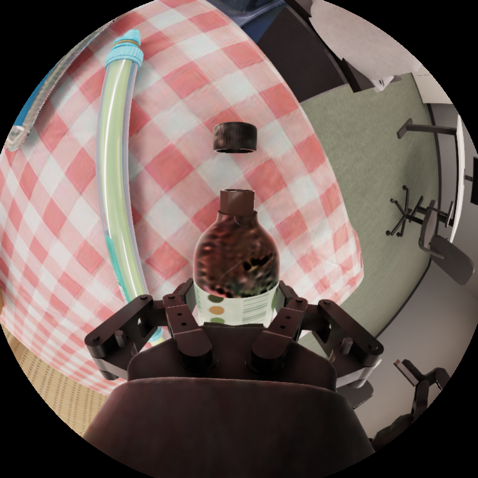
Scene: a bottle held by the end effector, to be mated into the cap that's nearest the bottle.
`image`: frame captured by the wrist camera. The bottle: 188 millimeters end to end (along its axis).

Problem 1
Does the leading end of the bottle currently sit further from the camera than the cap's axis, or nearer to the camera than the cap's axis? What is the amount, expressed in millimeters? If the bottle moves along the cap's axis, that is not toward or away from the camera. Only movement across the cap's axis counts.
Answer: Unclear from this view: probably between 21.0 mm nearer and 3.0 mm further. A closer look or another angle would help.
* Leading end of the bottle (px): (238,190)
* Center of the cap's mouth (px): (234,151)
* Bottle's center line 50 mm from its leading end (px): (236,259)
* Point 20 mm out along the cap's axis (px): (234,180)
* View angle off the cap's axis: 83.3 degrees
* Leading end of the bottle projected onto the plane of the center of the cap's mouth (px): (238,150)
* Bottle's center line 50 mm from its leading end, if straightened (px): (237,258)
